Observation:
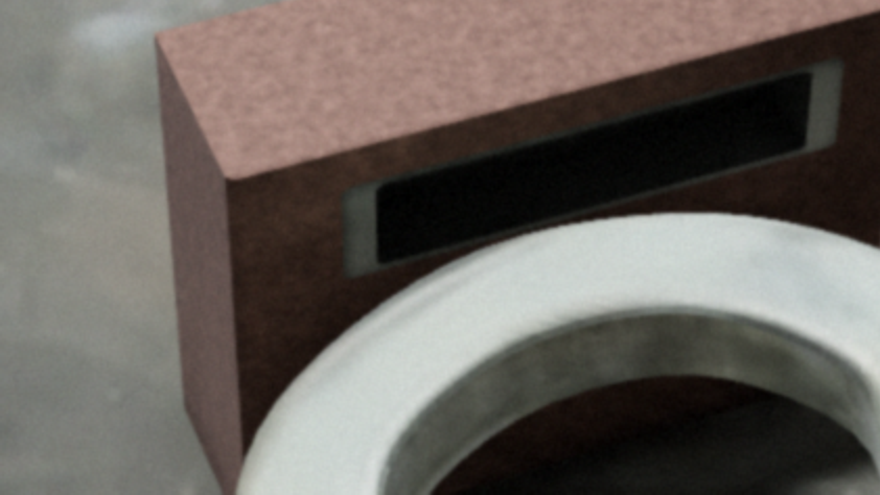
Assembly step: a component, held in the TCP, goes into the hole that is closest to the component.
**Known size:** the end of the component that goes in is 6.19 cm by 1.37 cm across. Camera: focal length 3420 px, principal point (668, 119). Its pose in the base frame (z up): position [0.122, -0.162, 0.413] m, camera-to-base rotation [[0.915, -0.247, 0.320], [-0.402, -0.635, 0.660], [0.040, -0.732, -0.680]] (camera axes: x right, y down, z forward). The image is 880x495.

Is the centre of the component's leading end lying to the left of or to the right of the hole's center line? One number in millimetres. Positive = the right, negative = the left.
-20.8
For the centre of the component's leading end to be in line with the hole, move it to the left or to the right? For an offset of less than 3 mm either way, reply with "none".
right
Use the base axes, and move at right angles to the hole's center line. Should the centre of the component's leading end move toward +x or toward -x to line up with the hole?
+x
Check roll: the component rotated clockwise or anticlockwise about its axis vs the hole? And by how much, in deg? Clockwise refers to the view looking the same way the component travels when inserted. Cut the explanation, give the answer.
anticlockwise, 10°
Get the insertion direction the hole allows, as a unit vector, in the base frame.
[0.00, 1.00, 0.00]
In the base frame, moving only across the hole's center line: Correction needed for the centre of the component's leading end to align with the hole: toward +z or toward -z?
+z
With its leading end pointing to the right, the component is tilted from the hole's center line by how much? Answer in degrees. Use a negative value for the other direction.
0
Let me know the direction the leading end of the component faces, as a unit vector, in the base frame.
[0.00, 1.00, 0.01]
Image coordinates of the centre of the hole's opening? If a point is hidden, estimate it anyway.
(597, 166)
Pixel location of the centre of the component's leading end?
(482, 282)
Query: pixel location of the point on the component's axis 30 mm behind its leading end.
(570, 444)
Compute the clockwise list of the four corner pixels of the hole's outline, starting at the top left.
(375, 186), (813, 69), (805, 147), (377, 265)
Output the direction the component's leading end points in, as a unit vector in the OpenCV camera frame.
[-0.40, -0.64, 0.65]
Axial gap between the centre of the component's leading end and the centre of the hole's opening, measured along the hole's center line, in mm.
10.1 mm
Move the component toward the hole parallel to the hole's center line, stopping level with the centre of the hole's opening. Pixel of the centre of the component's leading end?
(454, 231)
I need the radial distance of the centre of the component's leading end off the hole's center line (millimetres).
21.0 mm
